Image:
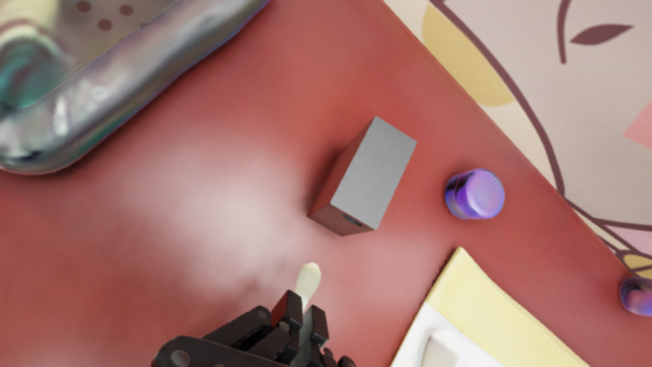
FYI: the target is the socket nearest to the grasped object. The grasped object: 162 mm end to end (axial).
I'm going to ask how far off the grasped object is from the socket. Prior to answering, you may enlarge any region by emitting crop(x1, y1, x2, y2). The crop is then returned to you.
crop(260, 170, 390, 300)
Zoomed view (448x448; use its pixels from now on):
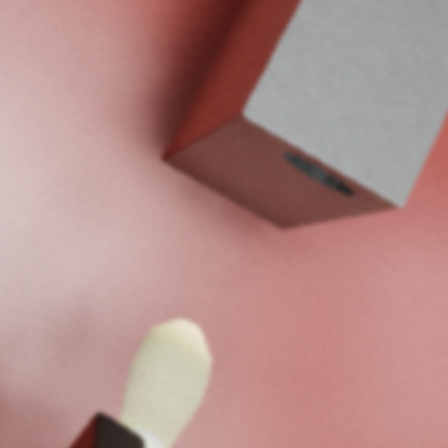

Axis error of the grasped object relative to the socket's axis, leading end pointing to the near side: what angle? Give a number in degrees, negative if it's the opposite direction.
-21

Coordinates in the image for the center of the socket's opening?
[319, 174]

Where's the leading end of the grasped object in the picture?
[189, 326]

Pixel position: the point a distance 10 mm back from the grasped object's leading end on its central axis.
[163, 389]

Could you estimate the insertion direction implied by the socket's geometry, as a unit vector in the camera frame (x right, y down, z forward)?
[0.45, -0.84, 0.30]

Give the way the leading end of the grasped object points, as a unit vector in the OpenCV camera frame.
[0.33, -0.71, 0.62]

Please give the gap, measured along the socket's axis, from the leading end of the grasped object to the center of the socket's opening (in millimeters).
27.0 mm

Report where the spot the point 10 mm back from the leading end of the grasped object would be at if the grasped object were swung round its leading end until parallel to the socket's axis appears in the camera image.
[156, 392]

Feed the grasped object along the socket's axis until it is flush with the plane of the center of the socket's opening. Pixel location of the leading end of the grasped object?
[274, 159]
